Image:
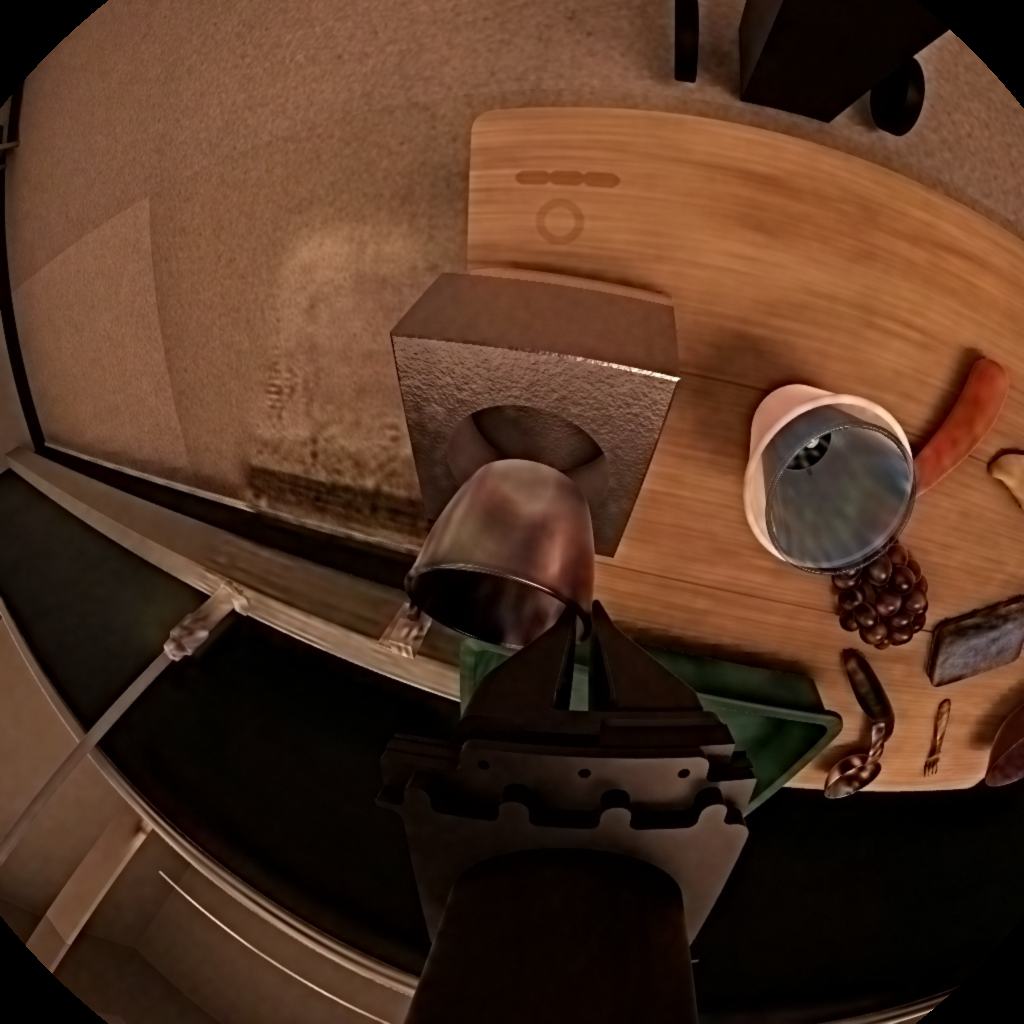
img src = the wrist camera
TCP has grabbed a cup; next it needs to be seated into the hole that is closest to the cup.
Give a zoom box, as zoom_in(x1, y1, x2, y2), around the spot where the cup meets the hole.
zoom_in(280, 310, 670, 700)
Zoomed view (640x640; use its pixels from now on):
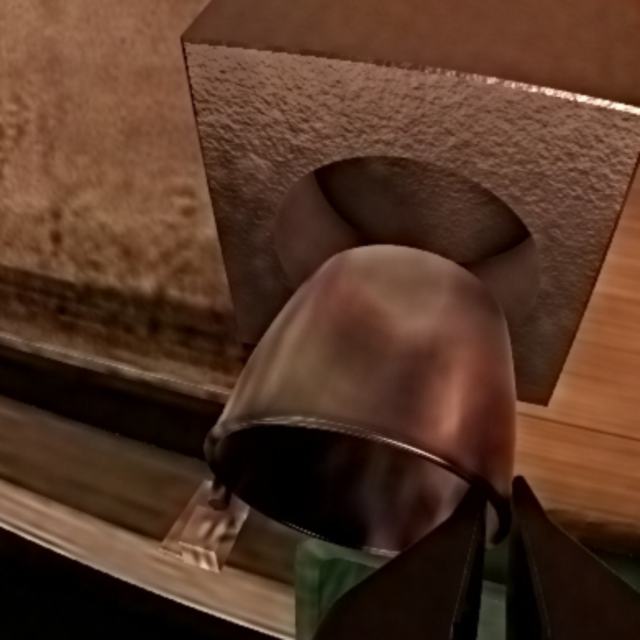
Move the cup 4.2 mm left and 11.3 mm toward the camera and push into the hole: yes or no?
Yes. It's already straight, so go ahead.
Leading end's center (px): [407, 308]
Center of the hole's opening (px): [404, 263]
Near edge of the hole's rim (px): [431, 163]
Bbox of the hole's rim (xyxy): [273, 155, 542, 346]
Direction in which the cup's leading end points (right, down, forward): [0.24, -0.79, 0.56]
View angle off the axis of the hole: 49°
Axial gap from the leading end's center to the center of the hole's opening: 5.1 mm
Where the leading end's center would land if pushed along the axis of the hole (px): [411, 293]
